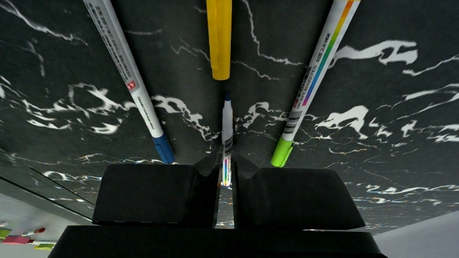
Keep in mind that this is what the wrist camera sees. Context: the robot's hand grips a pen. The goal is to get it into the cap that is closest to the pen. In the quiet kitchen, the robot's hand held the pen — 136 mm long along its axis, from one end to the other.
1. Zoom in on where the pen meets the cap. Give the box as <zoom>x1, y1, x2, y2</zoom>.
<zoom>170, 20, 270, 120</zoom>
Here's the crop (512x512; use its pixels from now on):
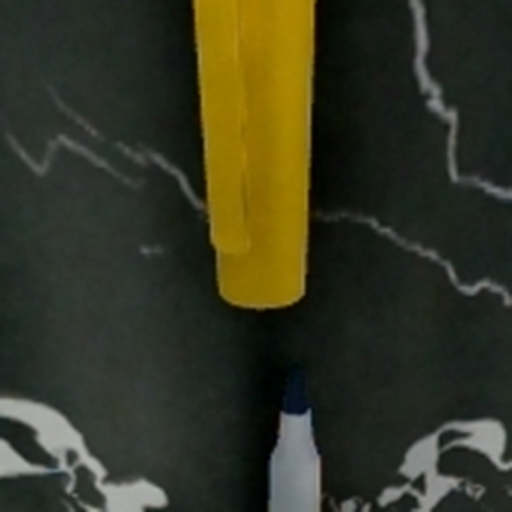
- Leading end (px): (296, 362)
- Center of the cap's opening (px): (262, 290)
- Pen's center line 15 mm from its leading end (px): (295, 452)
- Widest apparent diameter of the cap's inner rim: 73 px
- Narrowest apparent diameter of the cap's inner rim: 30 px
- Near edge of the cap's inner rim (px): (261, 306)
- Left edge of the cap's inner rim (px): (225, 290)
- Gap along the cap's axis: 12 mm
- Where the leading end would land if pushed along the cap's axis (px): (297, 277)
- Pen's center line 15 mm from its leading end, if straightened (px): (295, 449)

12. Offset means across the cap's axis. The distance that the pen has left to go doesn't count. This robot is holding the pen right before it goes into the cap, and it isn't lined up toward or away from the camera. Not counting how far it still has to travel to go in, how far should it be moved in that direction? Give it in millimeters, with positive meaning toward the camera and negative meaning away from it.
+4 mm
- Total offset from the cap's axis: 6 mm
